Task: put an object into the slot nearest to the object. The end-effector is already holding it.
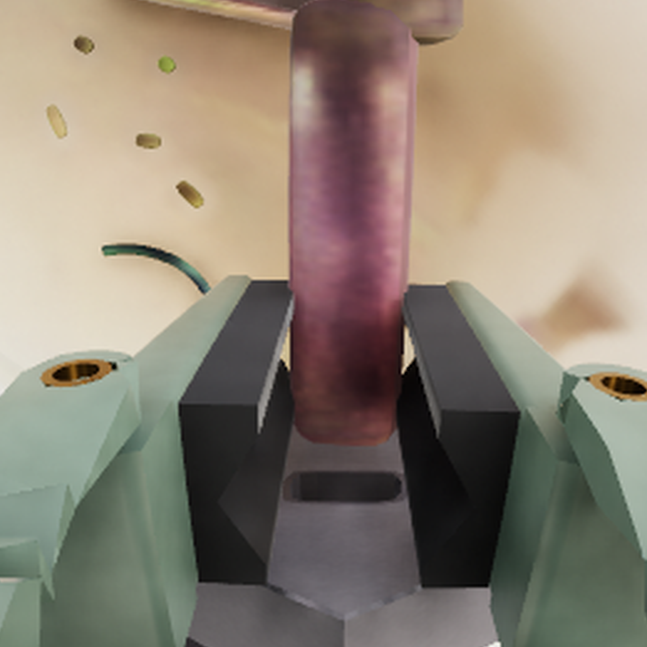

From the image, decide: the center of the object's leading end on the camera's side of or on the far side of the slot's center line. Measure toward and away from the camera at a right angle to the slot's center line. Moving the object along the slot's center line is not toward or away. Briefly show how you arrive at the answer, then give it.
Leading end at x=348, y=440, slot at x=345, y=486
Gap along the axis ≈ 6.3 mm
Pushed straight in, it lands at x=347, y=472
Its miss has a component of 14.7 px away from the camera
Scale that way ≈ 2.98 px/mm
Offset = 14.7 / 2.98 = 4.9 mm
Final answer: far side
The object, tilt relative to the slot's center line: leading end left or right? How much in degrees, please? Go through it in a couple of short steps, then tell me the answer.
Leading end at x=348, y=440
50 mm back along its center line: x=352, y=141
If it were straight, that would be at x=350, y=140
The difference has a component of 2.4 px right
At about 6.78 px/mm, that's 2.4 / 6.78 = 0.4 mm
Its rear end leans asin(0.4 / 50) = 0° that way
Final answer: 0 degrees
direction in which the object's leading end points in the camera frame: [-0.01, 0.89, 0.46]
